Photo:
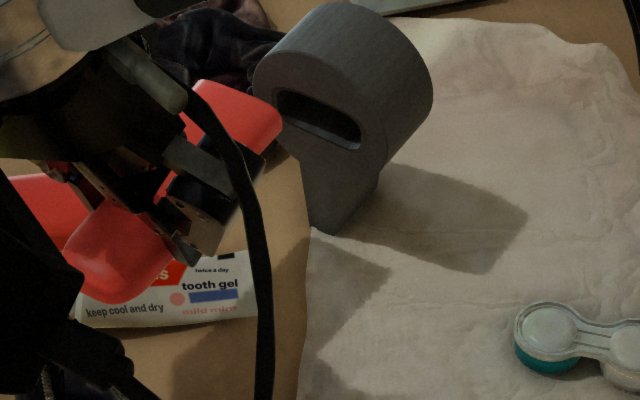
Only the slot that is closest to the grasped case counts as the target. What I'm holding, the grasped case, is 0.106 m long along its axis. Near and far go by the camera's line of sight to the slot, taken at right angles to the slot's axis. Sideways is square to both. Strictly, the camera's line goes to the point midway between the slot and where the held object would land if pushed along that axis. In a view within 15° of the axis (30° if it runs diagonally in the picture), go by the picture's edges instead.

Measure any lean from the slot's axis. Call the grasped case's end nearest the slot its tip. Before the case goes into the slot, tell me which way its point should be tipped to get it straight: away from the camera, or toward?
Away

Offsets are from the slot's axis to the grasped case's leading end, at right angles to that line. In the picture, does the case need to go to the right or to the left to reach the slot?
It needs to go to the right.

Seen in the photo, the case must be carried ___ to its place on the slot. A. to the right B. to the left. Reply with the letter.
A

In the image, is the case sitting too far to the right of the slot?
No

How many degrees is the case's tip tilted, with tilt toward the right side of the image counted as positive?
-4°

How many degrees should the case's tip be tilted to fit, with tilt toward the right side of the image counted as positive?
4°
